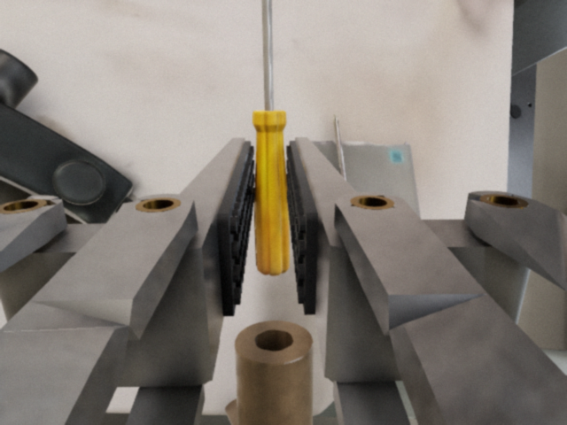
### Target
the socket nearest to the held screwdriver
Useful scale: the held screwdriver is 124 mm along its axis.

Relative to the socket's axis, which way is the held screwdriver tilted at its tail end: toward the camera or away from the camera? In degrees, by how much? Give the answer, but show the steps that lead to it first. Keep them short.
If it were straight, the held screwdriver would be seen about 68° from end-on
It's seen about 63° from end-on
Its tail end leans 68 - 63 = 5° toward the camera, so its leading end points away from the camera
Final answer: Toward, 5°
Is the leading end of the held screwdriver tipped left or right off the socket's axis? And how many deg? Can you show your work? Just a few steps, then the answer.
Leading end at (272, 270)
50 mm back along its center line: (269, 135)
If it were straight, that would be at (270, 134)
The difference has a component of 1.2 px left
At about 2.97 px/mm, that's 1.2 / 2.97 = 0.4 mm
Its tail end leans asin(0.4 / 50) = 0° that way
Final answer: 0°
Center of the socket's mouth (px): (273, 339)
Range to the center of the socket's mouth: 16.1 cm
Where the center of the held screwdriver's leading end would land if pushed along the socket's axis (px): (274, 339)
